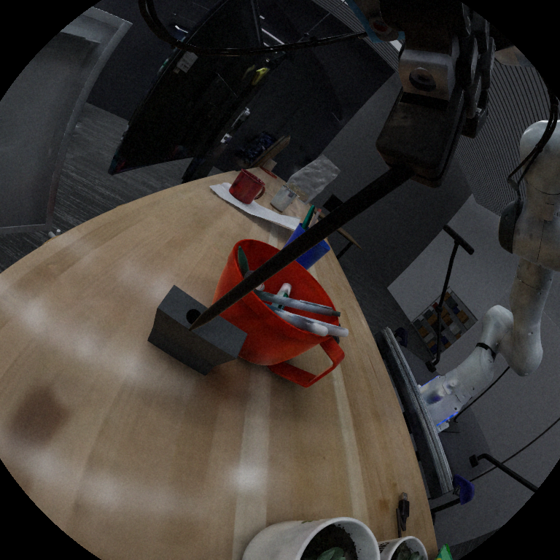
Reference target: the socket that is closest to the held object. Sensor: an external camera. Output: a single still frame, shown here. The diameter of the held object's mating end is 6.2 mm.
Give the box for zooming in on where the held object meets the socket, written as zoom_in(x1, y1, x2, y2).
zoom_in(130, 270, 230, 370)
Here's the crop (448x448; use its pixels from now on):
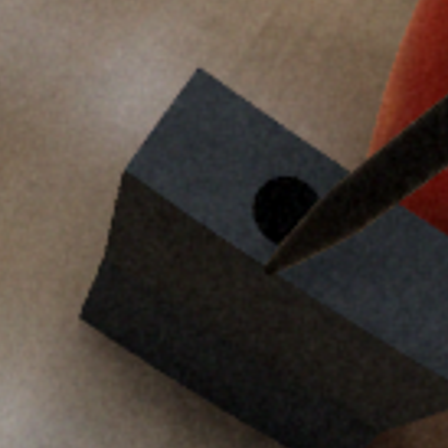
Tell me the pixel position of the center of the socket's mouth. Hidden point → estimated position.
[288, 211]
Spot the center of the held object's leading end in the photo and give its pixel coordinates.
[268, 269]
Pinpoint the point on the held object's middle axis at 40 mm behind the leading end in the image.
[428, 146]
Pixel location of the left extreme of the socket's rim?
[253, 202]
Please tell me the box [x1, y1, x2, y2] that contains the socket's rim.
[253, 176, 323, 247]
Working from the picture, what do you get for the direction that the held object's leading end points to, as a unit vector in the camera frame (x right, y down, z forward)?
[-0.70, 0.48, 0.52]
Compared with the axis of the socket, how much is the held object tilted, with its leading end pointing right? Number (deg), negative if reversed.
-12.5
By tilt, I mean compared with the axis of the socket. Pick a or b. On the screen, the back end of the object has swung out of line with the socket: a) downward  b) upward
b
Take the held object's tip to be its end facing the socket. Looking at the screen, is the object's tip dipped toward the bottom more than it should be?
Yes
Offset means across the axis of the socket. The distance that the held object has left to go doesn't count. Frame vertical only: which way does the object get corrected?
Toward the top
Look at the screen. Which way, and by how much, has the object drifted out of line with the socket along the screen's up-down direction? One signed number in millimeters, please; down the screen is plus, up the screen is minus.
+9.7 mm
